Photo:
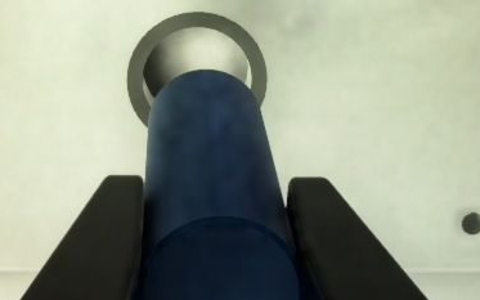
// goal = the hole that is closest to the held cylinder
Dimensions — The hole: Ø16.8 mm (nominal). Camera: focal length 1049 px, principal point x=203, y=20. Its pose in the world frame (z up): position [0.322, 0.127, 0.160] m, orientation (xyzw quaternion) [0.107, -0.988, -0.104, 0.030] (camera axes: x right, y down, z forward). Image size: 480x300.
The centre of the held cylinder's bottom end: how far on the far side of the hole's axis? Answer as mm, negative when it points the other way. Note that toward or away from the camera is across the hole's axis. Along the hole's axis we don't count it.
+1.7
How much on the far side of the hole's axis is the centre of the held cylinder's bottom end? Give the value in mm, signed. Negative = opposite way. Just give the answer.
+1.7
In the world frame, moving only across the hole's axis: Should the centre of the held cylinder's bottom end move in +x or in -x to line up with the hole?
+x
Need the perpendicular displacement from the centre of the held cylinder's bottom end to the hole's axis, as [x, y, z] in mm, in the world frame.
[1.0, -1.5, 0.0]
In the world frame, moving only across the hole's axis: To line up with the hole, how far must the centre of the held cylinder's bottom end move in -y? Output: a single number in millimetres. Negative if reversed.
+1.5
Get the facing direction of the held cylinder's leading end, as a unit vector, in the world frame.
[0.00, -0.03, -1.00]
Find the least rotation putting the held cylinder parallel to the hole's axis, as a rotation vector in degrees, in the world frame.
[2, 0, 0]
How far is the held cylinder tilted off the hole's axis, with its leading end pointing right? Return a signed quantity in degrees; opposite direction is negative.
+0.6
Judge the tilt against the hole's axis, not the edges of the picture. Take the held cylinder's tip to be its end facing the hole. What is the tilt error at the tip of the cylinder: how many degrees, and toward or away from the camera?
1.9° toward the camera
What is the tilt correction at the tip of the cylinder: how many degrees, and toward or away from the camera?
1.9° away from the camera
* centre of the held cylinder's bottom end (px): x=205, y=122
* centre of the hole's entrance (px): x=197, y=80
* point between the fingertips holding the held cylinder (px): x=202, y=212
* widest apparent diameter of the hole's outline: 109 px
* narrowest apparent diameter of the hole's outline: 104 px
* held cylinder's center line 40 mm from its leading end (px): x=217, y=252
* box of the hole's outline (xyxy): [142, 27, 251, 132]
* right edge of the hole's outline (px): x=251, y=74
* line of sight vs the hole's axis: 15.7°
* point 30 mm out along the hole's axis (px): x=204, y=143
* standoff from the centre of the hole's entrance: 16.2 mm
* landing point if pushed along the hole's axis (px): x=201, y=90
